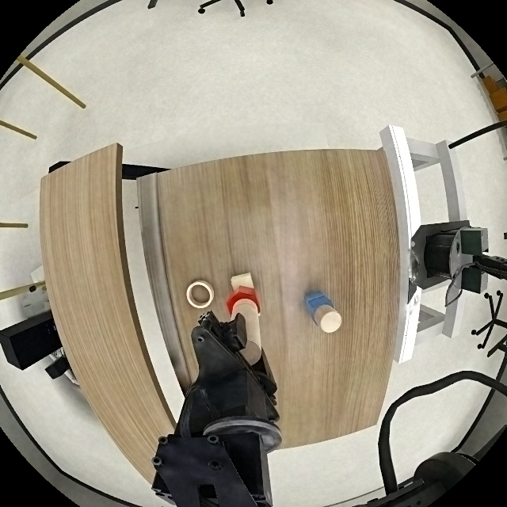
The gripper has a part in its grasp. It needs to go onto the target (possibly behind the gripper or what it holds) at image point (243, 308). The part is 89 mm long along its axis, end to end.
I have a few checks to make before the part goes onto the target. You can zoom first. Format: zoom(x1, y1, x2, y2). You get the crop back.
zoom(210, 270, 310, 370)
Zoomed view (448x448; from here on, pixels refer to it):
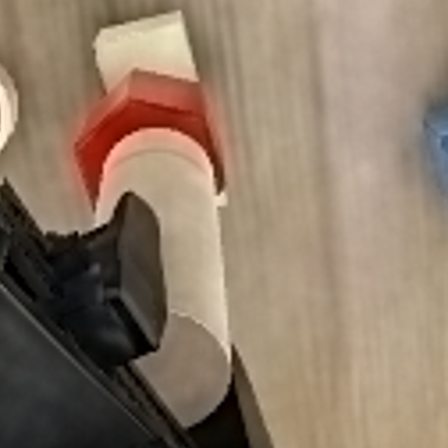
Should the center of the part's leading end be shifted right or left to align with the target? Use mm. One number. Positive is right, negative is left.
-3
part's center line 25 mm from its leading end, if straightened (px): (156, 212)
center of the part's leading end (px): (158, 178)
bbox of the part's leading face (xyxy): [103, 126, 213, 228]
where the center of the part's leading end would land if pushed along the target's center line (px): (159, 169)
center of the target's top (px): (149, 170)
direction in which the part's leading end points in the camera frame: [-0.01, -0.15, 0.99]
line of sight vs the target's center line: 19°
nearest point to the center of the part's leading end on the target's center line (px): (148, 179)
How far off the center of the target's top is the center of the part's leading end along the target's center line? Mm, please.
Can't tell exactly from this far: probably 0 to 27 mm. A closer look would help.
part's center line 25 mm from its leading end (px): (156, 220)
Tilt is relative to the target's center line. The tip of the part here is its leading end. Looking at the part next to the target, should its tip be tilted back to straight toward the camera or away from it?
Its tip should be tilted back away from the camera.
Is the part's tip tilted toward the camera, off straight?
Yes.
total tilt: 4°
